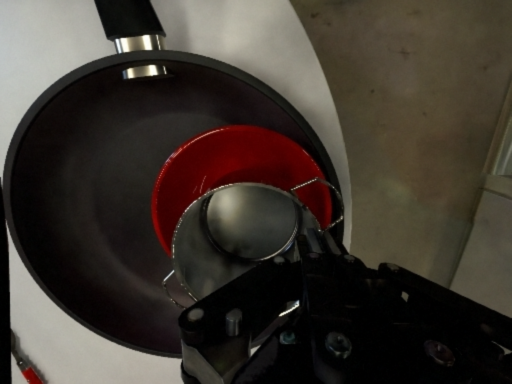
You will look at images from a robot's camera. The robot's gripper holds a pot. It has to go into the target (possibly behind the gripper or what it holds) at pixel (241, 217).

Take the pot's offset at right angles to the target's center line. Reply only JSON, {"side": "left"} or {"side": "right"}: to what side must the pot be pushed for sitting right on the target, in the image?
{"side": "left"}

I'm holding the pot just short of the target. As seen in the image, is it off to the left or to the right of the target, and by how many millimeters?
To the right, 8.8 mm

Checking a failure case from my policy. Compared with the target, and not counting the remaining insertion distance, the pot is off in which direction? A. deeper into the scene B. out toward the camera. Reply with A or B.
B

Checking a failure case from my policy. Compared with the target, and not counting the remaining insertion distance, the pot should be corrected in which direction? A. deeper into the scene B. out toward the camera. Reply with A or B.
A

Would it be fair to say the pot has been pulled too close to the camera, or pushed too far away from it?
pulled

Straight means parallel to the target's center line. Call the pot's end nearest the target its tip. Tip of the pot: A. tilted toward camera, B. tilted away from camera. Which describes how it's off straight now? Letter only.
B

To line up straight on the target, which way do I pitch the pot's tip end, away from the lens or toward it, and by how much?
Toward the lens, 4°
